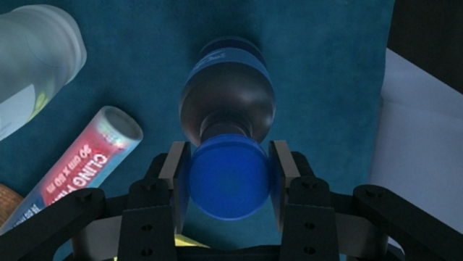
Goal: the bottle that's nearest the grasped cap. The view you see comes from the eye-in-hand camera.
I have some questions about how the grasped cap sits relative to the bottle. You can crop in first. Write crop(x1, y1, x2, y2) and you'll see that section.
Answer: crop(110, 80, 280, 250)
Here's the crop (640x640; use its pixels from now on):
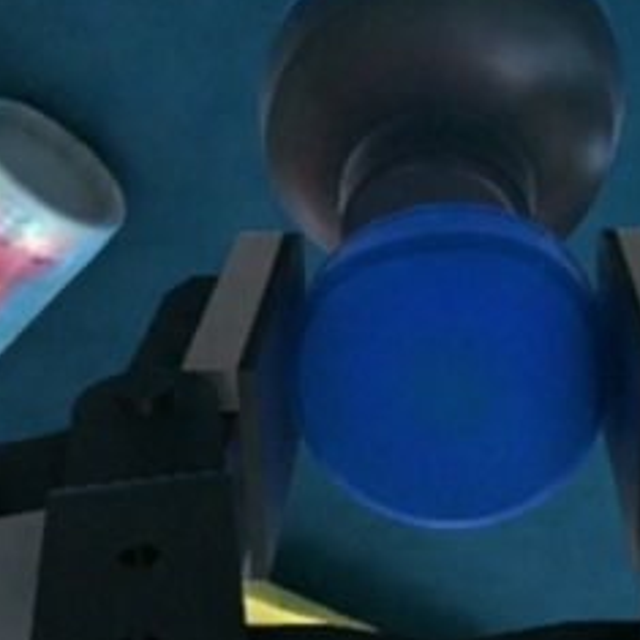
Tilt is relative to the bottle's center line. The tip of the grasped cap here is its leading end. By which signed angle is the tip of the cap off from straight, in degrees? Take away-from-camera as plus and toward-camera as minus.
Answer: +17°
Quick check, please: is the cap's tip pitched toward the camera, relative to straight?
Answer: No
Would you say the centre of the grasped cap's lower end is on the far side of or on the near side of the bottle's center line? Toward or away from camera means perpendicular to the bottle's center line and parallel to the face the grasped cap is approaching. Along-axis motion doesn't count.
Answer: Near side
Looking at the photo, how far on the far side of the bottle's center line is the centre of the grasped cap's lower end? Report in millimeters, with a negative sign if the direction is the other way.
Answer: -8.0
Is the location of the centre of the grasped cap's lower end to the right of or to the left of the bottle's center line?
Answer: Right
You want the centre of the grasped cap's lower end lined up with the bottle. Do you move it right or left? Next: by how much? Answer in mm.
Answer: Left, 1.6 mm
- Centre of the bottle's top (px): (437, 242)
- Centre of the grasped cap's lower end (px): (450, 342)
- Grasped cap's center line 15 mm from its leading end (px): (451, 382)
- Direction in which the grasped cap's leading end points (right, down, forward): [-0.02, -0.16, 0.99]
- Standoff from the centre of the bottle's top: 38.1 mm
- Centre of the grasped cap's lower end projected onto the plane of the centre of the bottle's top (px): (449, 192)
